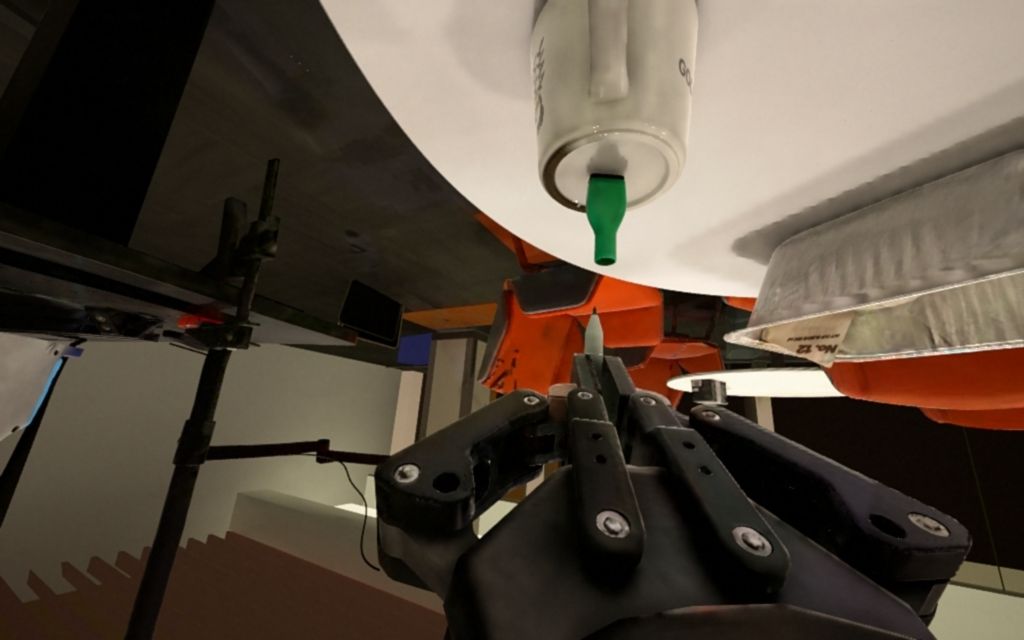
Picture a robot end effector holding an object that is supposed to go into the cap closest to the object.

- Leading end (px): [594, 305]
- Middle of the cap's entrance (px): [605, 261]
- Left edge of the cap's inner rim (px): [595, 262]
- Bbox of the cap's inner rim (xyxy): [595, 257, 615, 265]
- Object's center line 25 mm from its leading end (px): [593, 356]
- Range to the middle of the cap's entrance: 19.1 cm
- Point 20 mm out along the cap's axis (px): [605, 300]
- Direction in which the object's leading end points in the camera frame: [0.09, -0.96, 0.26]
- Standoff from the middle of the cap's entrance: 22.0 mm
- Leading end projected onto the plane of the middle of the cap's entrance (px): [595, 264]
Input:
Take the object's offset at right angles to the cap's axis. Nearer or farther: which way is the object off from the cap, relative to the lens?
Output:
Farther
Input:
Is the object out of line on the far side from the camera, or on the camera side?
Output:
On the far side from the camera, 2.4 mm.
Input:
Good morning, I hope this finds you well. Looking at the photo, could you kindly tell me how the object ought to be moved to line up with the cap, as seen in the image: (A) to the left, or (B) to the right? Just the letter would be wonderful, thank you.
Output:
B
